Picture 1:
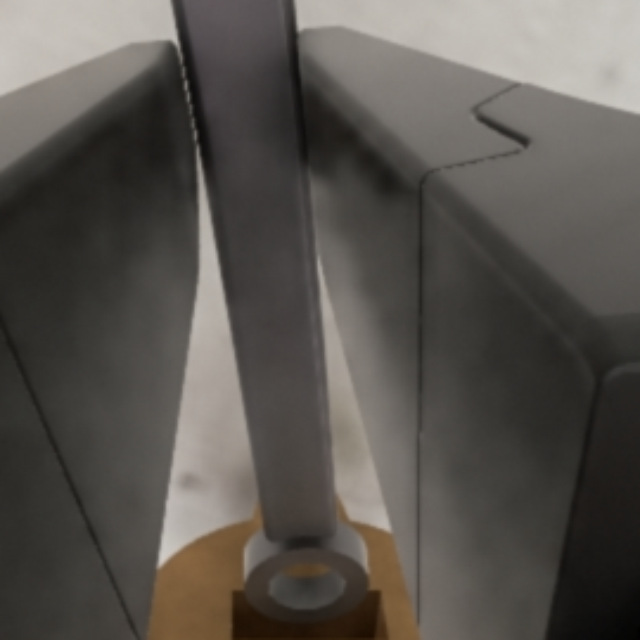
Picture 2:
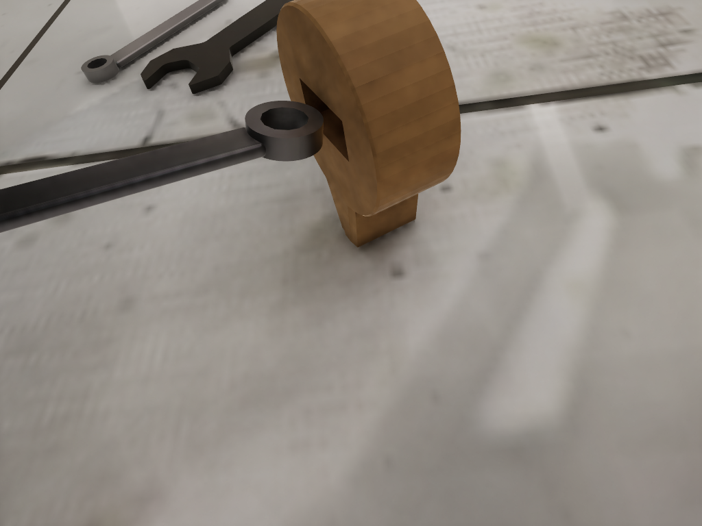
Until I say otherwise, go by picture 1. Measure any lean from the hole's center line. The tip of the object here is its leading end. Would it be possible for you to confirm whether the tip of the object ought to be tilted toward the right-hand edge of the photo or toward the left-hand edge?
It ought to be tilted toward the left-hand edge.
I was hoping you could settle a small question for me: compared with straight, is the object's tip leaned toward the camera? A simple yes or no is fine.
No
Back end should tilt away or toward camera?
away
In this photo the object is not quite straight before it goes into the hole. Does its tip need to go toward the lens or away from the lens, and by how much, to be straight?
Toward the lens, 14°
